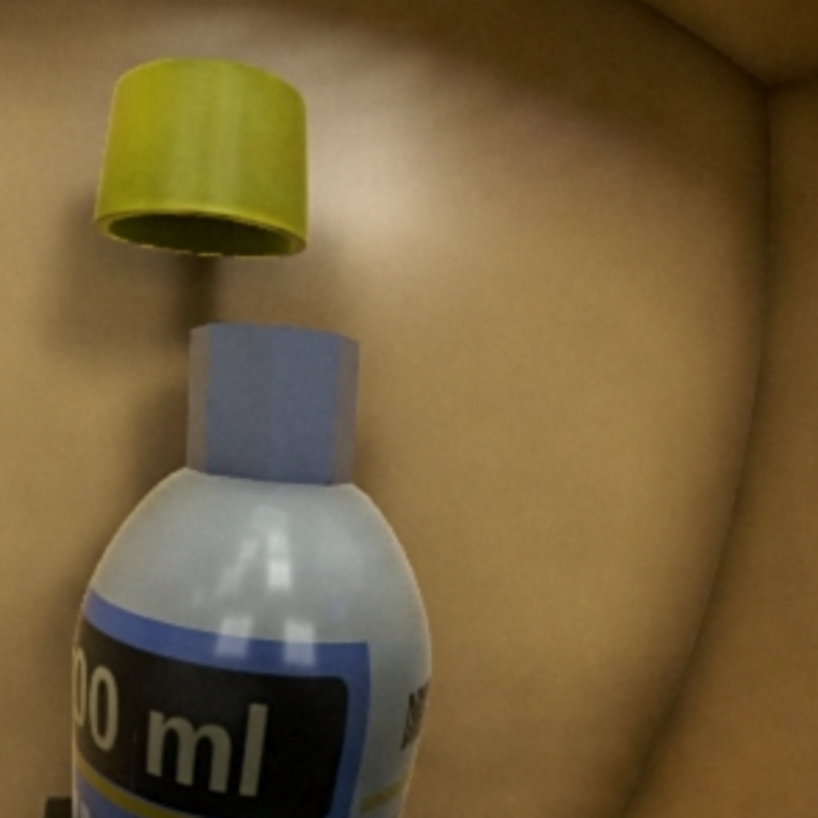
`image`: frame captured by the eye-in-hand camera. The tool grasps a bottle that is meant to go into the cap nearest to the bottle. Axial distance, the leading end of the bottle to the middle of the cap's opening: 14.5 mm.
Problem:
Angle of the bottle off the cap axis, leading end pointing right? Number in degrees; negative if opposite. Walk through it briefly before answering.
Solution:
Leading end at (275, 334)
50 mm back along its center line: (256, 615)
If it were straight, that would be at (239, 612)
The difference has a component of 17.0 px right
At about 5.5 px/mm, that's 17.0 / 5.5 = 3.1 mm
Its rear end leans asin(3.1 / 50) = 4° that way, so its leading end points left
So: -4

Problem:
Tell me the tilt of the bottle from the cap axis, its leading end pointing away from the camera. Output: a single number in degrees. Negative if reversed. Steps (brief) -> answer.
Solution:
Leading end at (275, 334)
50 mm back along its center line: (256, 615)
If it were straight, that would be at (239, 612)
The difference has a component of 1.3 px toward the camera
At about 1.62 px/mm, that's 1.3 / 1.62 = 0.8 mm
Its rear end leans asin(0.8 / 50) = 1° that way, so its leading end points away from the camera
So: 1

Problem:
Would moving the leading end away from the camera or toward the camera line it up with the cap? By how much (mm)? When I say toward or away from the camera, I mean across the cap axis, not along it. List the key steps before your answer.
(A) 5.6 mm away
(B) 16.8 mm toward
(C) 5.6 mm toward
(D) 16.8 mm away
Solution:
Leading end at (275, 334), cap at (200, 236)
Gap along the axis ≈ 14.5 mm
Pushed straight in, it lands at (282, 253)
Its miss has a component of 6.7 px away from the camera
Scale that way ≈ 1.19 px/mm
Offset = 6.7 / 1.19 = 5.6 mm
So: C

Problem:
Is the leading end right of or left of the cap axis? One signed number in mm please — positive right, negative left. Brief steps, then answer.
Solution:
Leading end at (275, 334), cap at (200, 236)
Gap along the axis ≈ 14.5 mm
Pushed straight in, it lands at (282, 253)
Its miss has a component of 83.8 px right
Scale that way ≈ 6.22 px/mm
Offset = 83.8 / 6.22 = 13.5 mm
So: 13.5
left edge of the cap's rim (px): (107, 230)
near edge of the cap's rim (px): (195, 215)
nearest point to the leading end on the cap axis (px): (193, 320)
